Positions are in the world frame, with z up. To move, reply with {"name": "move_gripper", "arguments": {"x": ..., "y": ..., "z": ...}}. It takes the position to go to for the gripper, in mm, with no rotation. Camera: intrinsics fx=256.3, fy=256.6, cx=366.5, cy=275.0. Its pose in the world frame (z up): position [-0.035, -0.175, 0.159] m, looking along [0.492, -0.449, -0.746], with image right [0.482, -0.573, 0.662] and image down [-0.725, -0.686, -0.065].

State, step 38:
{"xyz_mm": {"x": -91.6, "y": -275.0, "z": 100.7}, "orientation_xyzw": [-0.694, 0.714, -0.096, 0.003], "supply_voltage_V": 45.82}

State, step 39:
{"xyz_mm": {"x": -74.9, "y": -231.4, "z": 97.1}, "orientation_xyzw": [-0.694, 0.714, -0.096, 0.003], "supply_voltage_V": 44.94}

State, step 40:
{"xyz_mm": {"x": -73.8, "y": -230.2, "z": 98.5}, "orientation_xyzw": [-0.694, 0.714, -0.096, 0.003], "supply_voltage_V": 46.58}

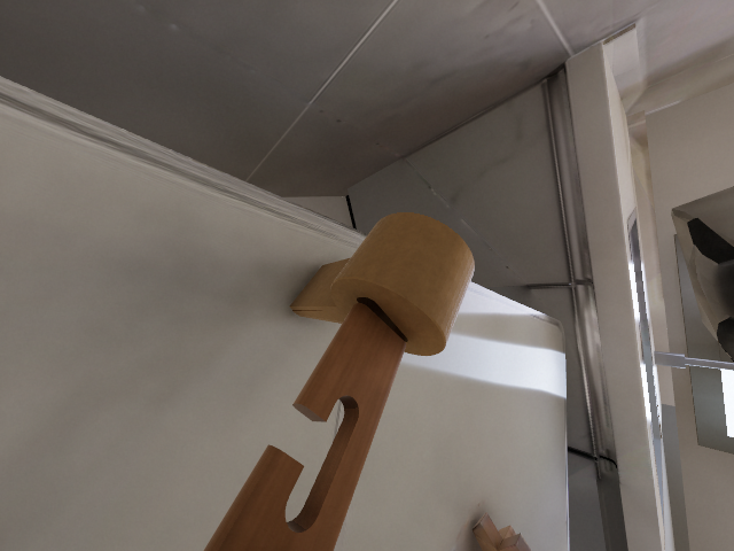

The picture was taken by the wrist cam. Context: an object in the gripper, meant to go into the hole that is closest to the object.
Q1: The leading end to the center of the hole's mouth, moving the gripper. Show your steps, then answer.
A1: Now at {"x": -73.8, "y": -230.2, "z": 98.5}
Move by {"x": 3.8, "y": -1.1, "z": -1.3}
x: -73.8 + 3.8 = -70.0
y: -230.2 - 1.1 = -231.3
z: 98.5 - 1.3 = 97.2
So: {"name": "move_gripper", "arguments": {"x": -70.0, "y": -231.3, "z": 97.2}}

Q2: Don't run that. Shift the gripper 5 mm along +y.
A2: {"name": "move_gripper", "arguments": {"x": -73.8, "y": -225.2, "z": 98.5}}

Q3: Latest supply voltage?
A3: 46.58 V

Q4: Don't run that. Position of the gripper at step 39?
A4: {"x": -74.9, "y": -231.4, "z": 97.1}
